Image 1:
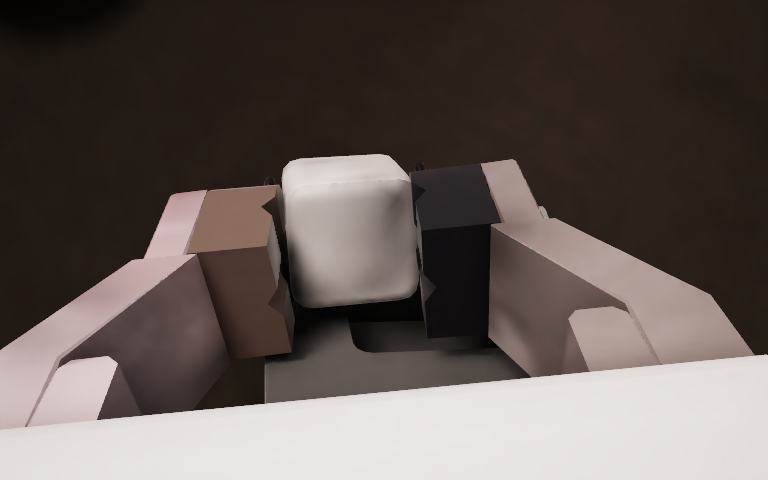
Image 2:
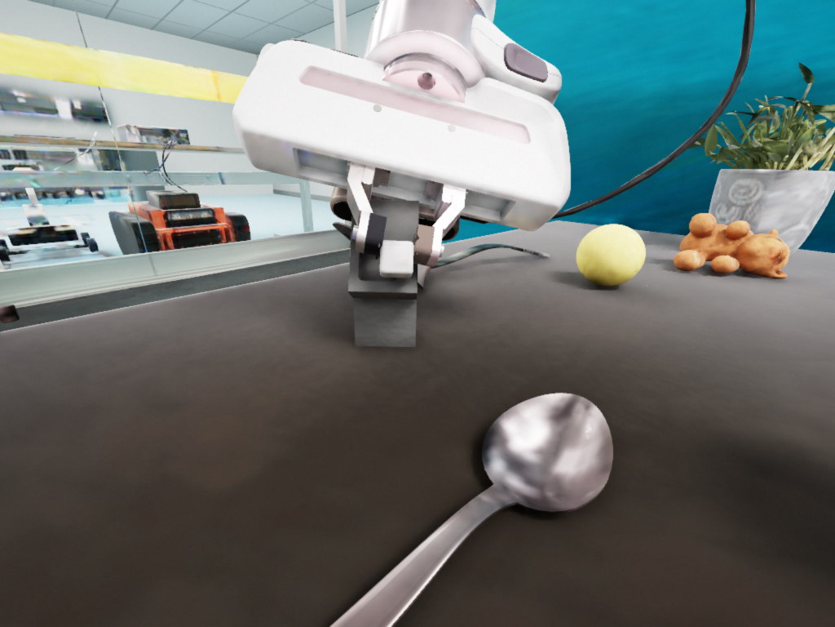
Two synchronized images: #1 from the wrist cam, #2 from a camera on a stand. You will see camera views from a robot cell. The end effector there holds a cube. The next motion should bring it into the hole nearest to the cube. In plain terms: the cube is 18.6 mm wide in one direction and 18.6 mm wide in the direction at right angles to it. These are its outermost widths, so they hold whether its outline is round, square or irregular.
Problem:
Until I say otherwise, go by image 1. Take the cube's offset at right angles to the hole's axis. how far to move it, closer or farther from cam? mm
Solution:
farther, 1.1 mm

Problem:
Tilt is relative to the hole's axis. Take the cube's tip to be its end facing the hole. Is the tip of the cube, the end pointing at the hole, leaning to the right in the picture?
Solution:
Yes

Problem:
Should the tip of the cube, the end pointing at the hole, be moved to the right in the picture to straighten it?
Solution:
No

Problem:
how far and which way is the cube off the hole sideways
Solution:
11.1 mm left

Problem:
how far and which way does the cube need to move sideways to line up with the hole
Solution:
11.1 mm right

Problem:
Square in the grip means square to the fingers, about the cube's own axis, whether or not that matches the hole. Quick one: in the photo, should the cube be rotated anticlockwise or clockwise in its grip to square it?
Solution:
It should be rotated clockwise in its grip.

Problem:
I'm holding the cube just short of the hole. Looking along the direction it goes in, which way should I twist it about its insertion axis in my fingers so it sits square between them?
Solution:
Clockwise

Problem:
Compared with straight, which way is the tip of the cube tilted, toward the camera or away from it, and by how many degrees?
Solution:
Toward the camera, 6°
